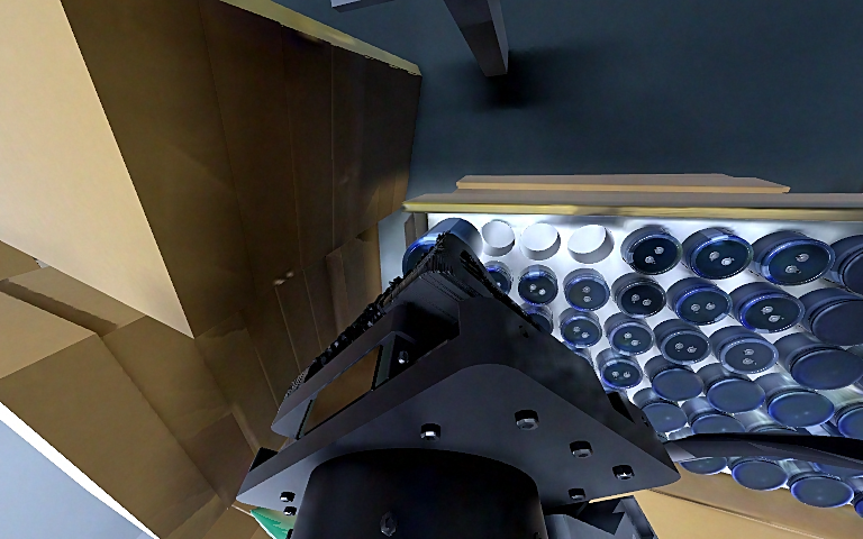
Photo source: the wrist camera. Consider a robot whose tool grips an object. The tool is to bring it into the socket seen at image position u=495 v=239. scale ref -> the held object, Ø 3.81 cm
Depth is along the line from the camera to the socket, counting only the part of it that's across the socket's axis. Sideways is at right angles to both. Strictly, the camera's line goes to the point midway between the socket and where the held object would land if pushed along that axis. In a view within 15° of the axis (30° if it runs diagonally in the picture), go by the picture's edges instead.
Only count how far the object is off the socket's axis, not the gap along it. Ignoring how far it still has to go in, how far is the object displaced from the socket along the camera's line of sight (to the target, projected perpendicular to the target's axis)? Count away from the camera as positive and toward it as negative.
-16 mm
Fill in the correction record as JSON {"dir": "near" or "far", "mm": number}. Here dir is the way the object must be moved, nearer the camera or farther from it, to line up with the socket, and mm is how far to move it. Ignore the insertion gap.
{"dir": "far", "mm": 16}
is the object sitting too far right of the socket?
no
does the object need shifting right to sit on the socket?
yes
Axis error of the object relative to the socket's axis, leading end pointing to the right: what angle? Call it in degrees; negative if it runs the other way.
0
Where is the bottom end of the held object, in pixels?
[455, 244]
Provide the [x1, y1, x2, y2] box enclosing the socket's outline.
[477, 221, 515, 257]
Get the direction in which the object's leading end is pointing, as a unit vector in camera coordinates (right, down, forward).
[0.30, -0.37, 0.88]
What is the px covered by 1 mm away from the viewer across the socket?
0.9
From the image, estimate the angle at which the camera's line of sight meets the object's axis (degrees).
22
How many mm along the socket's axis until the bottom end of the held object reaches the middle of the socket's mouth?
Can't tell exactly at this size: about 90 to 121 mm. A closer look would settle it.
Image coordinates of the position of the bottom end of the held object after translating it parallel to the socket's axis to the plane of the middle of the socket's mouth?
[479, 213]
